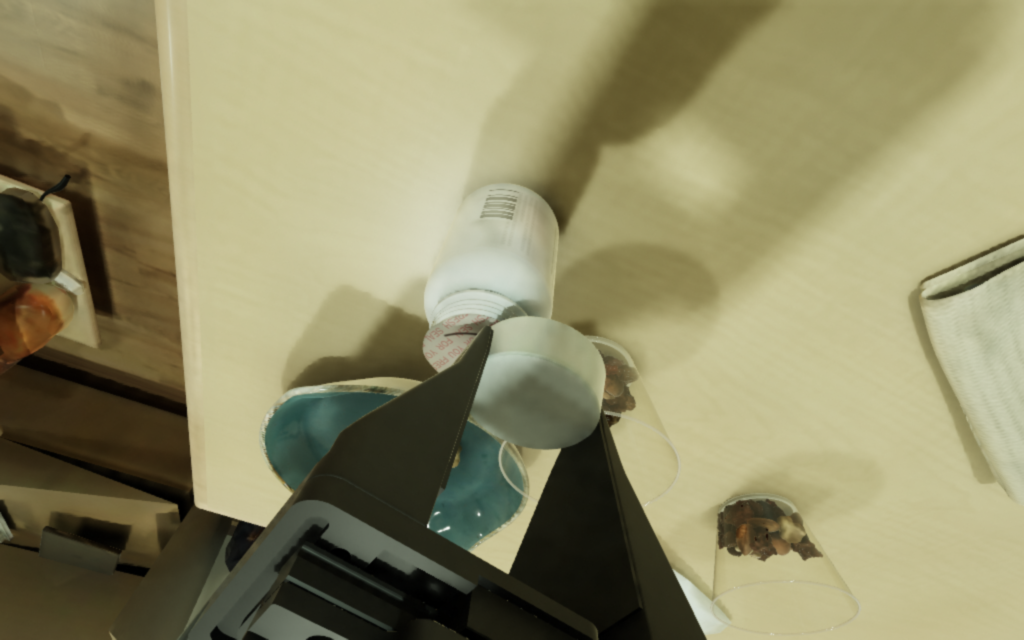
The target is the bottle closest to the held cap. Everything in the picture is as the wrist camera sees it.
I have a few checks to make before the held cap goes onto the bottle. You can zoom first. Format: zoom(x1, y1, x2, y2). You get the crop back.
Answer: zoom(370, 180, 760, 570)
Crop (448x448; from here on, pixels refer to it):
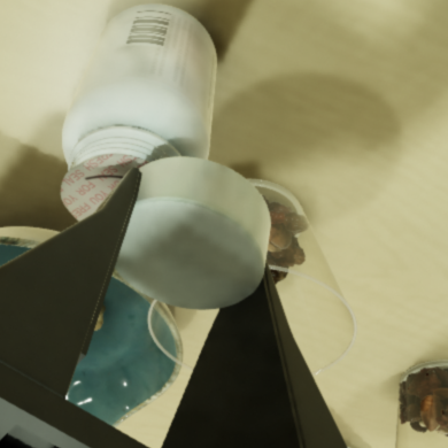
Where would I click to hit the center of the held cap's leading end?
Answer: x=193, y=215
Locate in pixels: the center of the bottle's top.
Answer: x=121, y=202
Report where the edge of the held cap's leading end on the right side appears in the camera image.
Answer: x=268, y=235
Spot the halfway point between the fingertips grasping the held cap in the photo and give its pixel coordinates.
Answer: x=191, y=229
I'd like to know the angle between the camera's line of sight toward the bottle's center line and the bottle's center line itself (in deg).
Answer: 46°
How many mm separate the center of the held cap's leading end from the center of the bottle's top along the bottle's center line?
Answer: 5.3 mm
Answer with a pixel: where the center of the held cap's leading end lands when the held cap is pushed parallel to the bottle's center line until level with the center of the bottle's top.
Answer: x=195, y=202
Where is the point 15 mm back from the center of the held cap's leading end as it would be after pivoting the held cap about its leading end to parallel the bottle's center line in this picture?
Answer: x=189, y=255
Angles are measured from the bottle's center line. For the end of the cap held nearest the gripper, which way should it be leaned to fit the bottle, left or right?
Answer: right
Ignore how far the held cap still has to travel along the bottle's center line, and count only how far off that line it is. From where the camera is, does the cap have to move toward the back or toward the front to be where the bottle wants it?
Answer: back
